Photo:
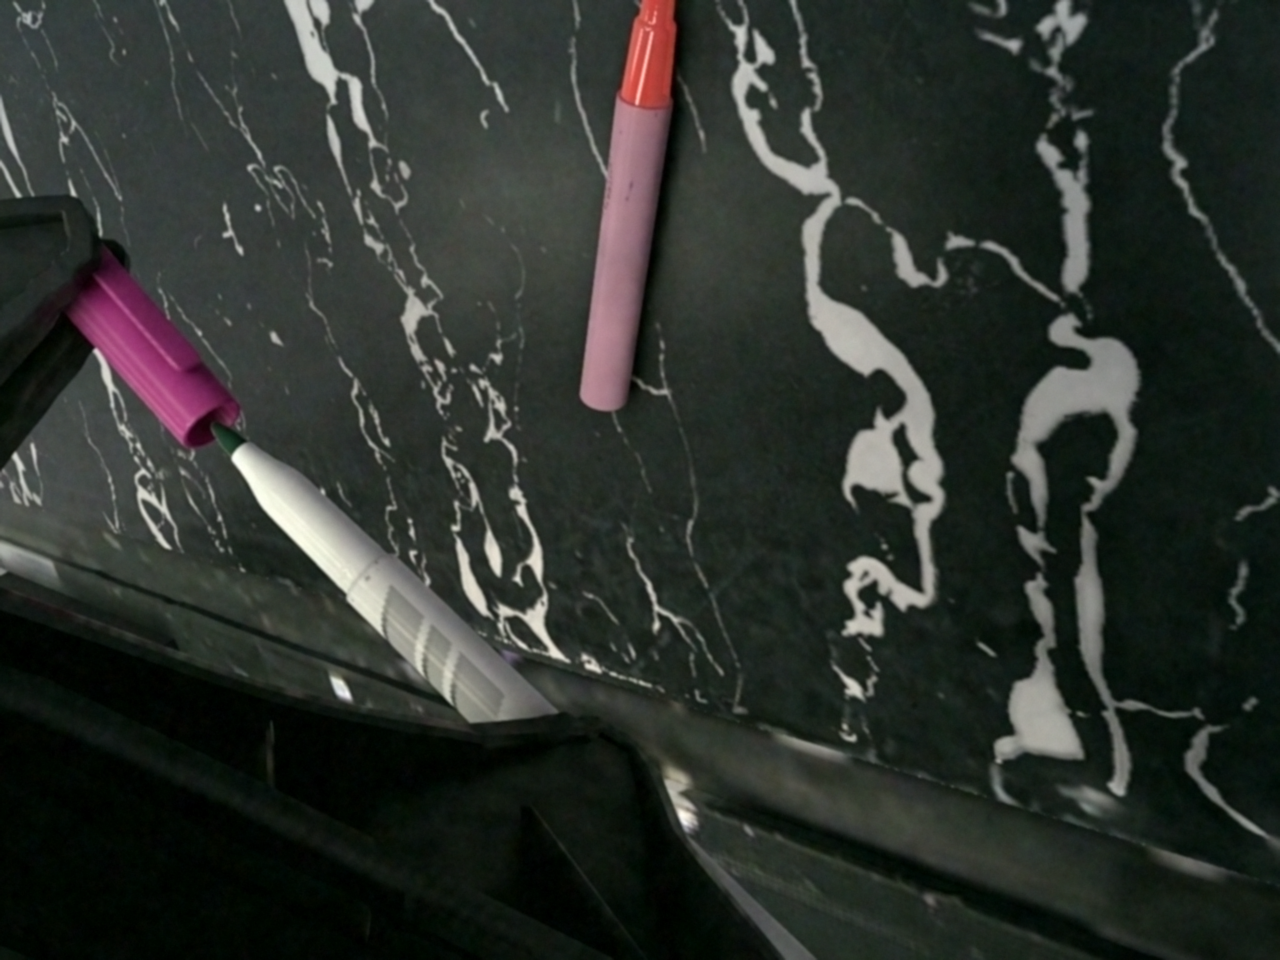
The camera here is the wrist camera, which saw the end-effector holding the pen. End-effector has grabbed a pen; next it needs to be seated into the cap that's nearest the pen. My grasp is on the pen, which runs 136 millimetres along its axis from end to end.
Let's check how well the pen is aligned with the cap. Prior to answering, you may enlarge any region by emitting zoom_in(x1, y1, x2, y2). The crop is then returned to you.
zoom_in(160, 380, 360, 580)
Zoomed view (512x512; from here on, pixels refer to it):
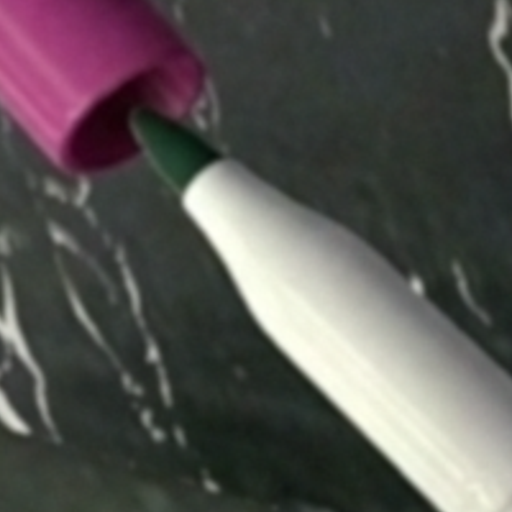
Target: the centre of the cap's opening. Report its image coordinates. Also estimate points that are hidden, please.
(134, 116)
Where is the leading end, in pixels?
(135, 110)
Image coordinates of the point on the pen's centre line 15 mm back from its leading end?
(299, 271)
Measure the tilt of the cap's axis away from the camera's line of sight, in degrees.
65
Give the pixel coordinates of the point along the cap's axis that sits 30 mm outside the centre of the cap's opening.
(440, 462)
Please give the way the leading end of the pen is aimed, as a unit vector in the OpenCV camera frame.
[-0.73, -0.66, 0.17]
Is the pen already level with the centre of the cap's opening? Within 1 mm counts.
yes
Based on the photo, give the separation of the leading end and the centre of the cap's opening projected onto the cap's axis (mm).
0.2
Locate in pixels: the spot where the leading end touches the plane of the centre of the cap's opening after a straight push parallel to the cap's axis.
(133, 108)
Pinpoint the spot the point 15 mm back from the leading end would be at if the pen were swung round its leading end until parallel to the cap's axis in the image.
(287, 282)
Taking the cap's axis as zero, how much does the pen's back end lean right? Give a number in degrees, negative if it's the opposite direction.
4
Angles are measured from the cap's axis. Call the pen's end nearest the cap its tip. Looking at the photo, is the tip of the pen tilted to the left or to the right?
To the left.
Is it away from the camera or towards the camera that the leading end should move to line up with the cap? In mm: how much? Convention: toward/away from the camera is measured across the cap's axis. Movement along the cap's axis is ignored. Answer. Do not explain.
1.0 mm away
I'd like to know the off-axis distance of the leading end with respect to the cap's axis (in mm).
1.0
